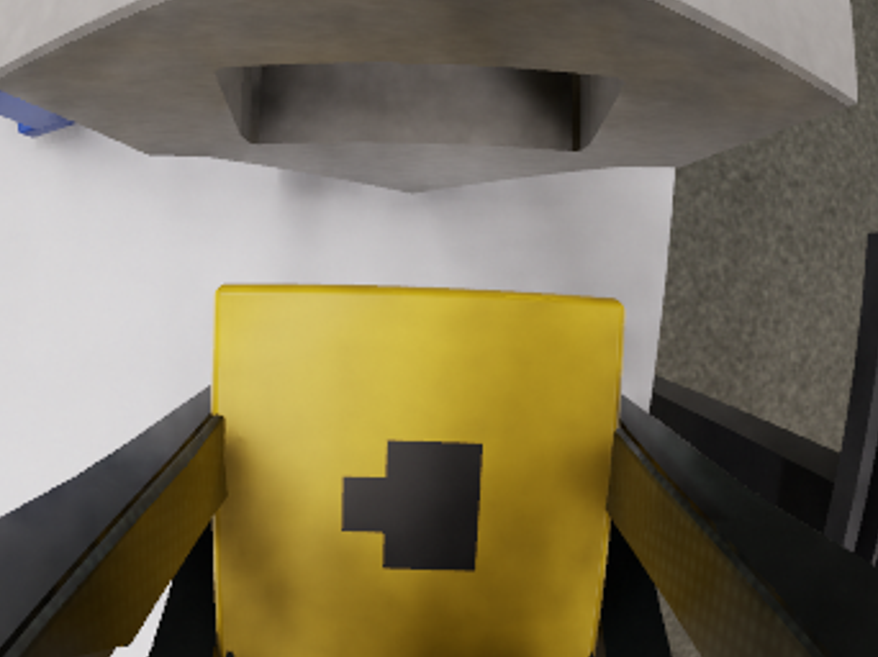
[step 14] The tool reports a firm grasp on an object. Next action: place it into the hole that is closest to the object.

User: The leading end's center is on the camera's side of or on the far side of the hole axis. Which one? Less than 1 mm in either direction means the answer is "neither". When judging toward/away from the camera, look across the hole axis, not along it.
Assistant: camera's side
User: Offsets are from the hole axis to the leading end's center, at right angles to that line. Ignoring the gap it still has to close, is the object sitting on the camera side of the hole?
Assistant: Yes
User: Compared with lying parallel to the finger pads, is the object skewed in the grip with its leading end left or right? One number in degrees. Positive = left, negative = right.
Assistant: 0
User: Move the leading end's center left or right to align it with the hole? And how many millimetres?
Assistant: 0 mm
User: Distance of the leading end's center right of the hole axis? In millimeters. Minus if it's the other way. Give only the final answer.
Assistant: 0
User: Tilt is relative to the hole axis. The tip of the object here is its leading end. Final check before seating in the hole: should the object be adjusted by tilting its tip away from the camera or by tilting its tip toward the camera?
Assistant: It should be adjusted by tilting its tip 4° toward the camera.
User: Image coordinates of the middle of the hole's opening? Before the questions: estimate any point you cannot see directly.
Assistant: (417, 111)
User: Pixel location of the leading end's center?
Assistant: (417, 297)
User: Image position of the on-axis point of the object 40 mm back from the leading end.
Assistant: (406, 586)
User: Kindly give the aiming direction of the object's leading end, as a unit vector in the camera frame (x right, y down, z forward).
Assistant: [0.03, -0.99, -0.16]
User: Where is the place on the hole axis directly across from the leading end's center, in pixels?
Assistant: (414, 297)
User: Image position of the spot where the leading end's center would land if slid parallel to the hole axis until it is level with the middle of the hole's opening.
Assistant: (421, 107)
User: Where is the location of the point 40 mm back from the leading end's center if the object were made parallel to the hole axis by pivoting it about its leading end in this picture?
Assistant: (410, 579)
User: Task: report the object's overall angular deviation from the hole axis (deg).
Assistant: 4°
